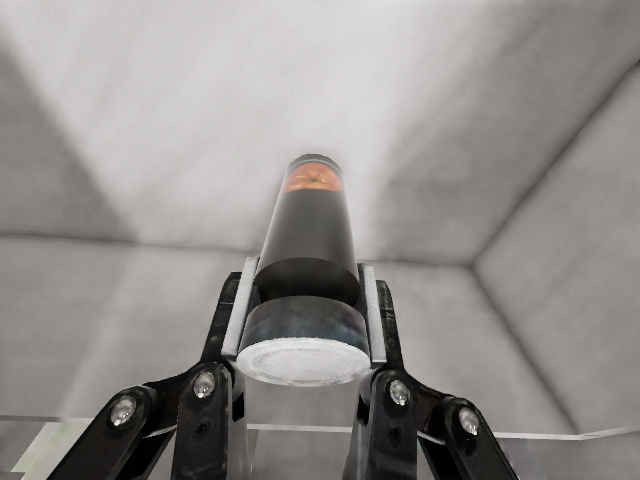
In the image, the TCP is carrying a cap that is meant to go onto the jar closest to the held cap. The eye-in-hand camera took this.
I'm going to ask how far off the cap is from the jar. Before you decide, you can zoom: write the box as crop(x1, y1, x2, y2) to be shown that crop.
crop(190, 220, 370, 400)
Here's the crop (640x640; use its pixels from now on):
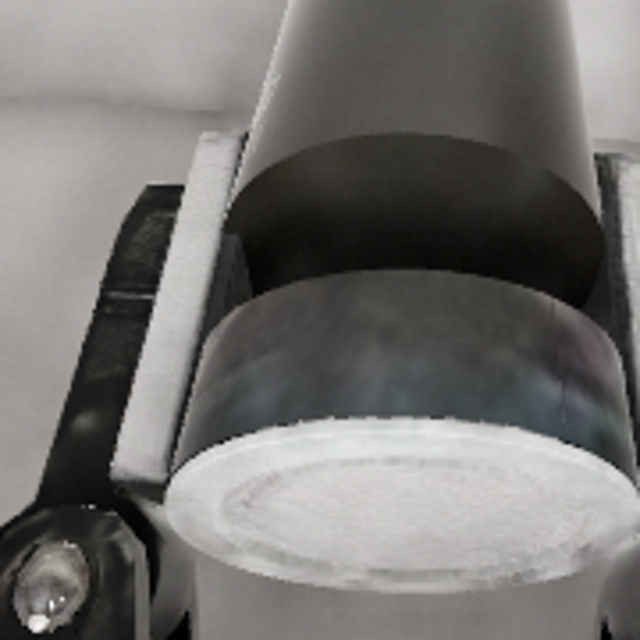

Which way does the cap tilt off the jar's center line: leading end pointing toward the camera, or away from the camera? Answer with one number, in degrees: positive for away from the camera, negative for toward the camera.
-1

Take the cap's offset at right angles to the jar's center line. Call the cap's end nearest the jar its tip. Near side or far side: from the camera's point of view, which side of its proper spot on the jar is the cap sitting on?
Far side

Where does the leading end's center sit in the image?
(413, 383)

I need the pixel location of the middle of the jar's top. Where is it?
(414, 265)

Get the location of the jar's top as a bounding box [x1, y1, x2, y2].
[220, 133, 606, 359]

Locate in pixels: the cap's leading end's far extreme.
(407, 463)

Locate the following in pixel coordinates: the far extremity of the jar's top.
(408, 360)

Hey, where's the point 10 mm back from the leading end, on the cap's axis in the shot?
(407, 494)

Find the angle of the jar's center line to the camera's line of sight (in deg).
56°

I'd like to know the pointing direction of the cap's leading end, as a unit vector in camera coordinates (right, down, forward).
[0.00, -0.68, 0.73]

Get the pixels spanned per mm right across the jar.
9.5

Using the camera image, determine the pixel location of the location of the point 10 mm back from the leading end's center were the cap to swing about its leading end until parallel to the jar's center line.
(406, 493)

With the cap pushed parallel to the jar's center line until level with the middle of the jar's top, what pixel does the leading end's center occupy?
(420, 283)

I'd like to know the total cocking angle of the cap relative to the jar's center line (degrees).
1°
